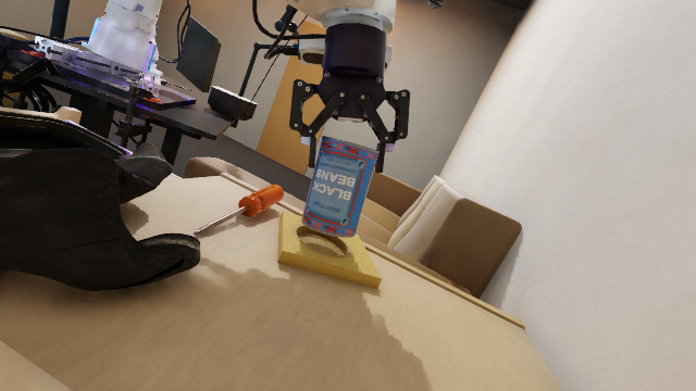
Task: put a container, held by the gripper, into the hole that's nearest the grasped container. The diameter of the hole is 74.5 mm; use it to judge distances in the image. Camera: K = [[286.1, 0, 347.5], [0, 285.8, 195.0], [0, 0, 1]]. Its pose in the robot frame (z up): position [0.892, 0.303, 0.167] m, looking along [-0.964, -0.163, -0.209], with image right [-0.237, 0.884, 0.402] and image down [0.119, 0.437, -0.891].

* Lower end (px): (328, 227)
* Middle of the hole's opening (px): (322, 239)
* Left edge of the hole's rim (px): (296, 228)
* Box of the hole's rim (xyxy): [296, 225, 347, 255]
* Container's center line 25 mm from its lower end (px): (333, 209)
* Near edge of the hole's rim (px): (317, 250)
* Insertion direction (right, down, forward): [-0.40, 0.89, 0.21]
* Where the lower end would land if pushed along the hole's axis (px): (322, 239)

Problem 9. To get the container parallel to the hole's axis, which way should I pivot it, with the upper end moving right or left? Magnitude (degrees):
8.6° right

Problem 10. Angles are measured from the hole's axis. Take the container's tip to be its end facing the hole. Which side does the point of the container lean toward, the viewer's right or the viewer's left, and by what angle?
The viewer's right, 8.6°

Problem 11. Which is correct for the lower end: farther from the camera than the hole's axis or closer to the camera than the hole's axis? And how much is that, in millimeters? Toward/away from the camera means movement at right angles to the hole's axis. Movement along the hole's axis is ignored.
Hard to tell from this view: somewhere between 14.0 mm closer and 2.0 mm farther. A closer look or another angle would help.

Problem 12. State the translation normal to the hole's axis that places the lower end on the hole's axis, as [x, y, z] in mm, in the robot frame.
[0.0, -0.4, 0.0]

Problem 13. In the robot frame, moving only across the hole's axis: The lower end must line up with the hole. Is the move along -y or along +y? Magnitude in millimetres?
0.4 mm -y

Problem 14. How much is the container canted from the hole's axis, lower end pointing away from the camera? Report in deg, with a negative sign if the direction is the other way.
-5.0

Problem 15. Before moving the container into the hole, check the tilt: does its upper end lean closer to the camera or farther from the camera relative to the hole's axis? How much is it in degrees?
5.0° farther
